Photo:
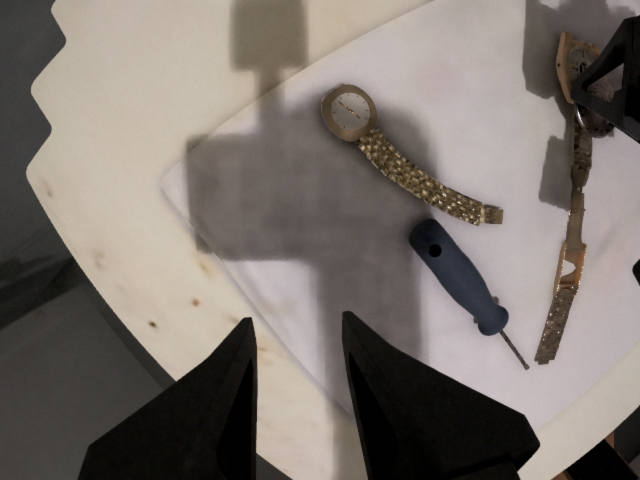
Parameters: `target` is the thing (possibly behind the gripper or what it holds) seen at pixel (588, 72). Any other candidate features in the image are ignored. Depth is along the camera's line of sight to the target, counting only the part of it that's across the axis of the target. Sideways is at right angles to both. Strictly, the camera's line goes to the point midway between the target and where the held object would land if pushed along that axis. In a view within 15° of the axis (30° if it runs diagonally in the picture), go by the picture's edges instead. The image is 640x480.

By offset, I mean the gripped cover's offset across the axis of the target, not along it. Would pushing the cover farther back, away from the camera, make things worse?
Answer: No
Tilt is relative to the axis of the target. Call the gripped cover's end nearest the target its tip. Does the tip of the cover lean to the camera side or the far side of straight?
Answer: It leans to the far side, by 3°.
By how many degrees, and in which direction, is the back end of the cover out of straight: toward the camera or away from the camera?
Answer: 3°, toward the camera
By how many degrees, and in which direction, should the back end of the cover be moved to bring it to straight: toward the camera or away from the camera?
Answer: 3°, away from the camera
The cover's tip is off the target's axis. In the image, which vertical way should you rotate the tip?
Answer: Down
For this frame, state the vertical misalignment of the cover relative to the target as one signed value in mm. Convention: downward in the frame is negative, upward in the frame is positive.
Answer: -24.5 mm
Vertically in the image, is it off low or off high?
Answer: Low
